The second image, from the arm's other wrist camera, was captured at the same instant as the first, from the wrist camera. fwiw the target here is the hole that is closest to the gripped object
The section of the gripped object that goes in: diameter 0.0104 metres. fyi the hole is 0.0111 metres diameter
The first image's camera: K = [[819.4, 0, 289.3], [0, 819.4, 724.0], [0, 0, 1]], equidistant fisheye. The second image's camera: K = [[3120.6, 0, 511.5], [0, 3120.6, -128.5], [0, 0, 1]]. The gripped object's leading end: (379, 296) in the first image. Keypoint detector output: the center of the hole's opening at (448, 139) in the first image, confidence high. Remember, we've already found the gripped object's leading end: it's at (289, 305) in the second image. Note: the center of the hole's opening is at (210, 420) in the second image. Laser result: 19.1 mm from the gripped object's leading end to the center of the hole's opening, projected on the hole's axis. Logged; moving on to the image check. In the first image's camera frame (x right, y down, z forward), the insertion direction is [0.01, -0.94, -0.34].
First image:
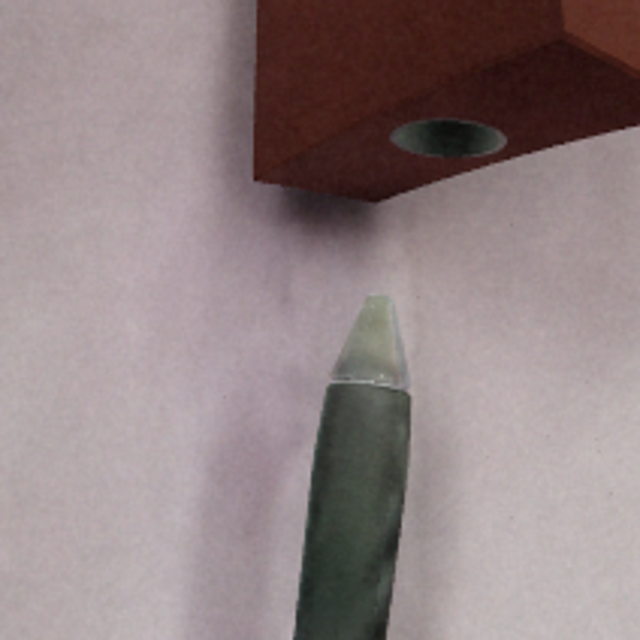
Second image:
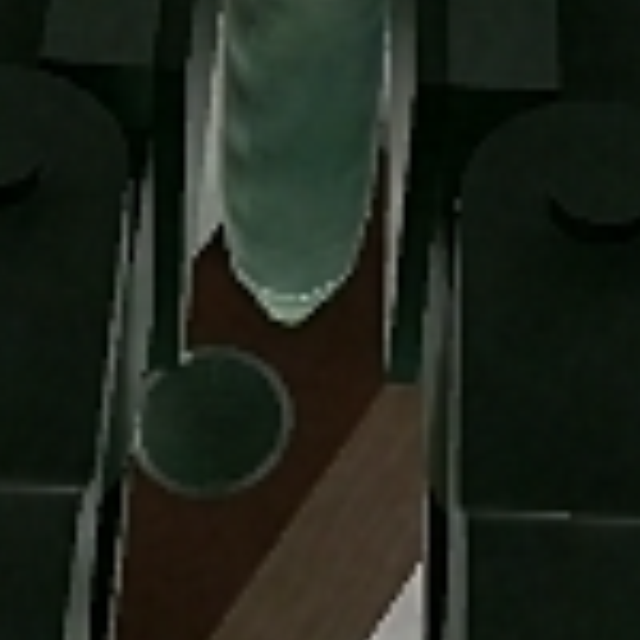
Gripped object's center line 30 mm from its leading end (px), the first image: (349, 565)
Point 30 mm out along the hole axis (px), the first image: (446, 397)
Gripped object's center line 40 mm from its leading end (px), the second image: (305, 17)
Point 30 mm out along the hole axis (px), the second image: (173, 237)
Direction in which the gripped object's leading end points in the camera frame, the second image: [-0.08, 0.56, 0.83]
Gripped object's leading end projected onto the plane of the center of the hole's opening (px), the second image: (305, 417)
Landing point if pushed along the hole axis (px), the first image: (381, 135)
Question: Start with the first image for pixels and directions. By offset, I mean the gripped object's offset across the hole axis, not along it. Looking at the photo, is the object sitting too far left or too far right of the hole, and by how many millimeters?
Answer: Too far left, 7 mm
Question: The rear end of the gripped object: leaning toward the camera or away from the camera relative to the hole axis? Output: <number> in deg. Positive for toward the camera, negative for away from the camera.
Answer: 1
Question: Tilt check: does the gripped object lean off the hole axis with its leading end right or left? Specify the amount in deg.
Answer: Right, 5°
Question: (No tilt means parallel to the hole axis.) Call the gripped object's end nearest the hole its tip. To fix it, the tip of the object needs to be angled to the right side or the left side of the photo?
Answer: It needs to be angled to the left side.
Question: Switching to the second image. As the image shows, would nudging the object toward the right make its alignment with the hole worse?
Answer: Yes
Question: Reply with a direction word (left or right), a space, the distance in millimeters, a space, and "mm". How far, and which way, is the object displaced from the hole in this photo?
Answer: right 7 mm
